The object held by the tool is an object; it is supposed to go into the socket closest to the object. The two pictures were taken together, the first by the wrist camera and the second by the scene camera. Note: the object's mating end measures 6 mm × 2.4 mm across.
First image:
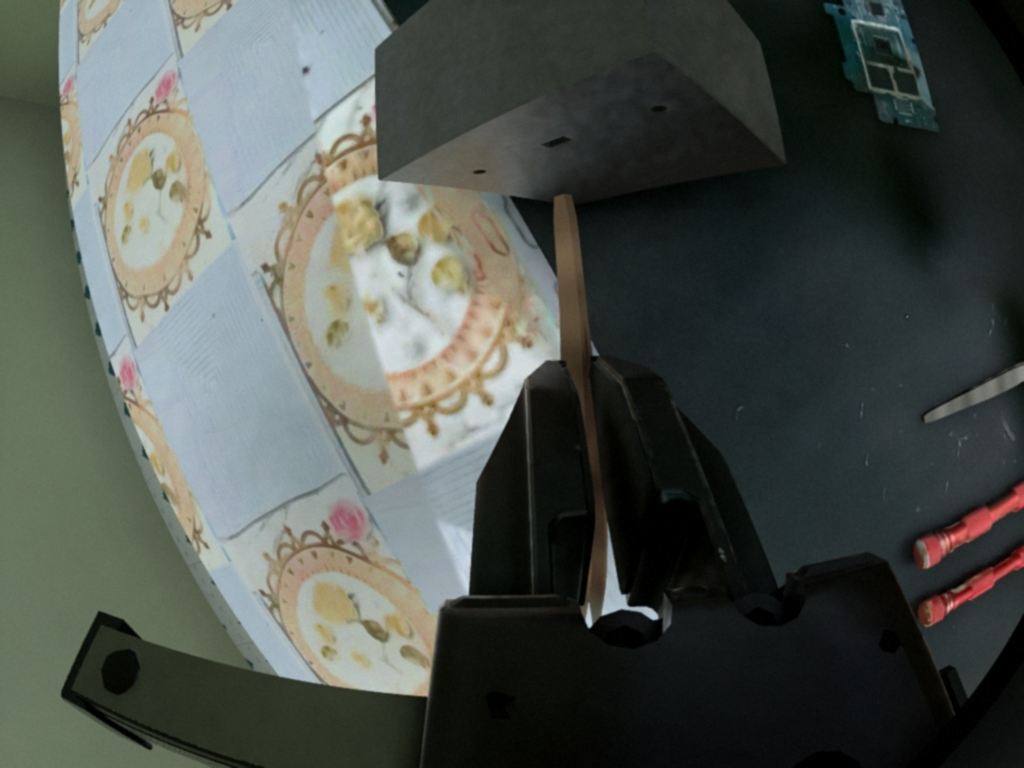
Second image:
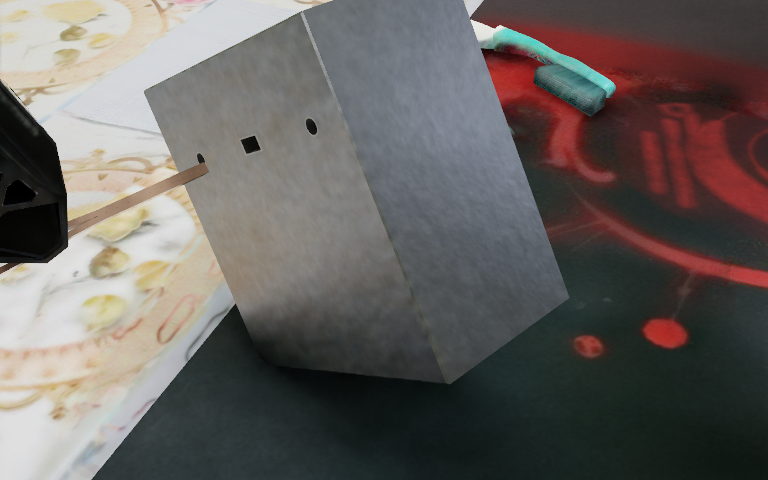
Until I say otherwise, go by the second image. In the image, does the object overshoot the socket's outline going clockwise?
No.
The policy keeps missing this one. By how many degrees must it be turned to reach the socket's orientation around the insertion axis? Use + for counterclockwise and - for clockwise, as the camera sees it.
-8°
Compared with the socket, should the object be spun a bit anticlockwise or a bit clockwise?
clockwise
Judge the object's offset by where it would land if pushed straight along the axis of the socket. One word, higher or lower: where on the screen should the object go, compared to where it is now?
higher
